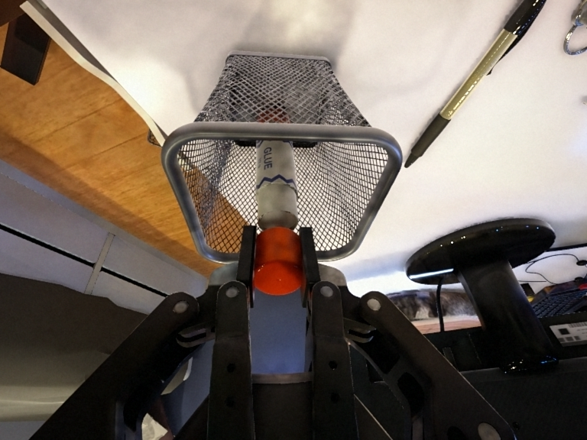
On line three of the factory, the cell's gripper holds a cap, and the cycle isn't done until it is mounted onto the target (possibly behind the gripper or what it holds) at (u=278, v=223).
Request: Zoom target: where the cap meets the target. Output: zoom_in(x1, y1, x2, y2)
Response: zoom_in(210, 190, 340, 320)
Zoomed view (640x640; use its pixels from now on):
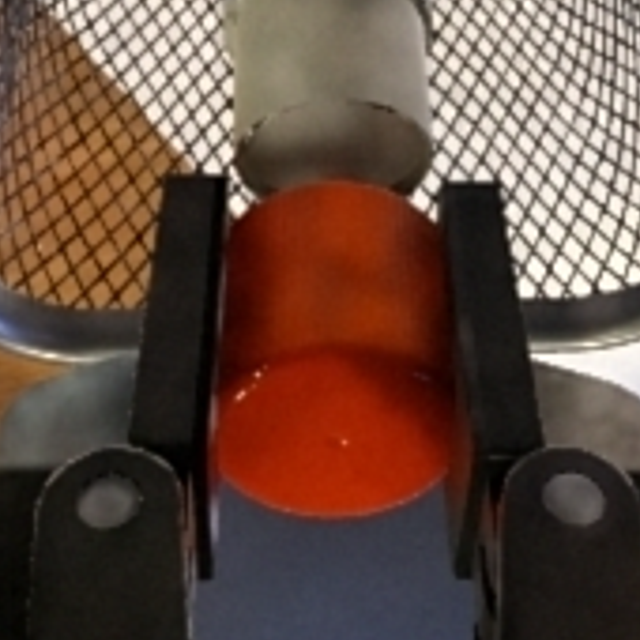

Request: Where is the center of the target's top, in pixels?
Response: (334, 162)

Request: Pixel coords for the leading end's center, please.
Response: (333, 271)

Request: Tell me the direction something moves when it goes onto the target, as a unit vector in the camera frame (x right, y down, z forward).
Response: [-0.07, -0.80, 0.60]

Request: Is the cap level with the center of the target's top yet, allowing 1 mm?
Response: No

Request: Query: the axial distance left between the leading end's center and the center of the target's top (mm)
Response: 11.6

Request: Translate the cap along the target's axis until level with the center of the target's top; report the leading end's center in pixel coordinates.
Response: (330, 187)

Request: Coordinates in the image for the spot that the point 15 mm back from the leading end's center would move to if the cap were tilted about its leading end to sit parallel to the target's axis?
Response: (338, 390)

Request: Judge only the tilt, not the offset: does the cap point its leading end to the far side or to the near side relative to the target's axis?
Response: Far side

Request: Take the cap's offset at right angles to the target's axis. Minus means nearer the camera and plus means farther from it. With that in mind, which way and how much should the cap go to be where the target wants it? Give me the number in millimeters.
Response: -5.2 mm

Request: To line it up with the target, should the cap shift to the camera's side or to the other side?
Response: the camera's side
